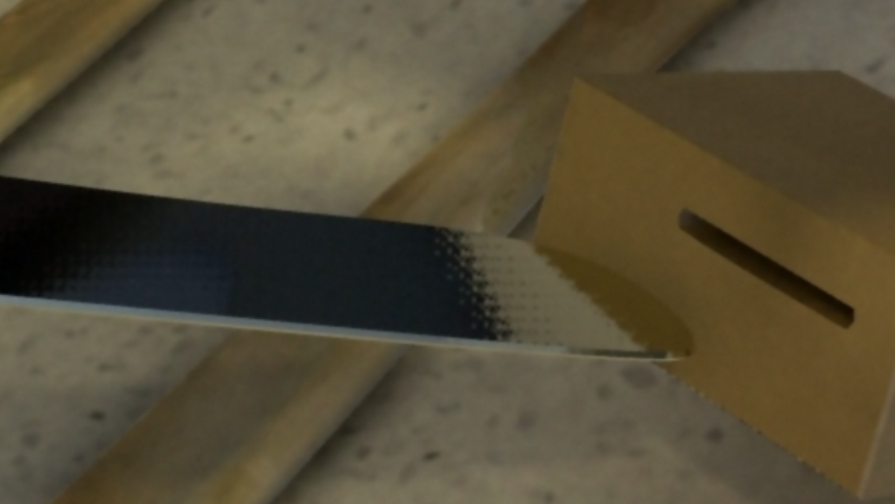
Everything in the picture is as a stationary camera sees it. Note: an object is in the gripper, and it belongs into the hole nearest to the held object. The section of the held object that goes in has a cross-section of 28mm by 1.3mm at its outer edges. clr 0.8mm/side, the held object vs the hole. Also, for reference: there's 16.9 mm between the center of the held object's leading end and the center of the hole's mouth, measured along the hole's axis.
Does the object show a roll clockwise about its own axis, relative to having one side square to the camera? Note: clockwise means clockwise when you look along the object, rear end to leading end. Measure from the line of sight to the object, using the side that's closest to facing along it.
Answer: yes
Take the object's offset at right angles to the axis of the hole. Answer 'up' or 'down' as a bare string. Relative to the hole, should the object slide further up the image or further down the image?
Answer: up
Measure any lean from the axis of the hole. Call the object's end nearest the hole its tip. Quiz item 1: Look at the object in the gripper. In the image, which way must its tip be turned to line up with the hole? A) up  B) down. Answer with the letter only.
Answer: A
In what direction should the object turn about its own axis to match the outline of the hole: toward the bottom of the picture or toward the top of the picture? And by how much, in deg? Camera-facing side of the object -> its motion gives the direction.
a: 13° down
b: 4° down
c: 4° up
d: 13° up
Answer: c
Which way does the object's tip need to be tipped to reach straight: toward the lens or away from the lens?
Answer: Toward the lens, by 4°.
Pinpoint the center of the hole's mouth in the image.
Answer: (763, 268)
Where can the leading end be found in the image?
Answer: (661, 304)
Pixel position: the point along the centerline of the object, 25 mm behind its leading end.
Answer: (503, 291)
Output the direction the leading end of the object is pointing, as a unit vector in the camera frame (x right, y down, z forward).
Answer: [0.72, 0.09, 0.68]
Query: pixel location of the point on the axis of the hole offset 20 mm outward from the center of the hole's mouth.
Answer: (639, 277)
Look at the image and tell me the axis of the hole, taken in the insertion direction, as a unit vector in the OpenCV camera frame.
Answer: [0.76, -0.02, 0.65]
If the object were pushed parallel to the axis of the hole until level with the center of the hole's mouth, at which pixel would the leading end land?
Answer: (765, 295)
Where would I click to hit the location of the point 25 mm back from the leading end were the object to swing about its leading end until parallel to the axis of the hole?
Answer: (493, 318)
